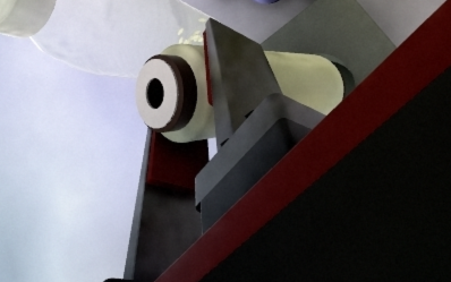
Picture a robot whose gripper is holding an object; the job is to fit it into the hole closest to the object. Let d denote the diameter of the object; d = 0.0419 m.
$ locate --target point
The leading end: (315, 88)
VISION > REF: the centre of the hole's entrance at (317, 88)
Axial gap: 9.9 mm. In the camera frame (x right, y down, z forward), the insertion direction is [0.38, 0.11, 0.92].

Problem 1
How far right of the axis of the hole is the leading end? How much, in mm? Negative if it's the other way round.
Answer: 0.4
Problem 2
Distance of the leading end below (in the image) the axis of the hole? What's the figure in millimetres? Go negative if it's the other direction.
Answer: 0.5
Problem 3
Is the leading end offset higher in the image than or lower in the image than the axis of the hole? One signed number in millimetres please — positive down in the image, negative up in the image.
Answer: 0.5
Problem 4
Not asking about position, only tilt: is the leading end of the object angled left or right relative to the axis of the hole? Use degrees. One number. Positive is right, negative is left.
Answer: 17
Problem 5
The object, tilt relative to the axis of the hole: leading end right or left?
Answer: Right
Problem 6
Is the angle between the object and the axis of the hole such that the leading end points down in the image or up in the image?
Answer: Up
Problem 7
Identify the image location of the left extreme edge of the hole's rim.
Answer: (283, 89)
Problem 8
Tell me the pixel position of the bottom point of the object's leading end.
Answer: (317, 119)
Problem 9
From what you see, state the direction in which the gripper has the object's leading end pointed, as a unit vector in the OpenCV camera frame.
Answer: [0.63, 0.03, 0.77]
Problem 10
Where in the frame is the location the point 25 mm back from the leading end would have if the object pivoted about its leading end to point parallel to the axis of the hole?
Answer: (307, 85)
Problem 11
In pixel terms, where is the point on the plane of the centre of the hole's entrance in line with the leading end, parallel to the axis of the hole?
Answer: (318, 89)
